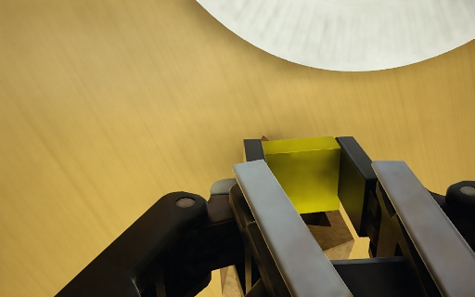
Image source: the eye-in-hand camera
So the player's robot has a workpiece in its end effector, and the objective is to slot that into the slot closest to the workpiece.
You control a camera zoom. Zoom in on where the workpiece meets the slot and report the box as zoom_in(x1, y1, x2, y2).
zoom_in(200, 127, 370, 297)
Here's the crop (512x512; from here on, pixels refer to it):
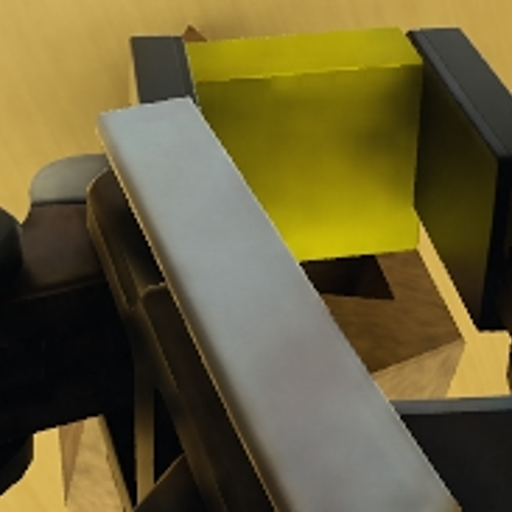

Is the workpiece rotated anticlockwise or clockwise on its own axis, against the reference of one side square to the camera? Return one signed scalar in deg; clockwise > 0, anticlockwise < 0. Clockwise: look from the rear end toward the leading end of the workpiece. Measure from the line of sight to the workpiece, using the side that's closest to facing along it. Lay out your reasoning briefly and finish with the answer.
Across its leading end, its midline runs from x=169, y=251 to x=403, y=227
Square to the camera, that would run from x=168, y=232 to x=410, y=245
So it's rolled about 17° anticlockwise
Final answer: -17

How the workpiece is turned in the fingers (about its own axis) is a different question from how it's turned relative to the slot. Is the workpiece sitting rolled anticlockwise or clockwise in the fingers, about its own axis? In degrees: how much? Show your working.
Across its leading end, its midline runs from x=169, y=251 to x=403, y=227
Square in the fingers, that would run from x=167, y=244 to x=407, y=233
So it's rolled about 6° anticlockwise
Final answer: 6° anticlockwise

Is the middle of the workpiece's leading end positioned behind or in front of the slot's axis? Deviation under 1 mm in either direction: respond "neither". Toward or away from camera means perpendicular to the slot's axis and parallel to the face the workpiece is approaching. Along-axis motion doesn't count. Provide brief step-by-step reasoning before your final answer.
Leading end at x=287, y=239, slot at x=271, y=260
Gap along the axis ≈ 9.0 mm
Pushed straight in, it lands at x=271, y=293
Its miss has a component of 31.5 px toward the viewer
Scale that way ≈ 3.99 px/mm
Offset = 31.5 / 3.99 = 7.9 mm
Final answer: in front

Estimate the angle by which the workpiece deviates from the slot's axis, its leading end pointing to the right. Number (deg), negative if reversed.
12

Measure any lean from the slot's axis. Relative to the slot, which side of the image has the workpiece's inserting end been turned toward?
Right

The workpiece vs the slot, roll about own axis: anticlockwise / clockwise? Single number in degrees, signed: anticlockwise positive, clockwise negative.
3

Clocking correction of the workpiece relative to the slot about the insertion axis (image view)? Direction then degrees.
CW 3 deg
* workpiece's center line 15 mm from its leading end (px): x=291, y=138
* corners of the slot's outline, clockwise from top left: x=150, y=221, x=369, y=243, x=396, y=301, x=163, y=279
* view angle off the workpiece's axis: 59°
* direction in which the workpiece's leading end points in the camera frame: [0.02, 0.91, 0.40]
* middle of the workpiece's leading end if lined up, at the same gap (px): x=287, y=207
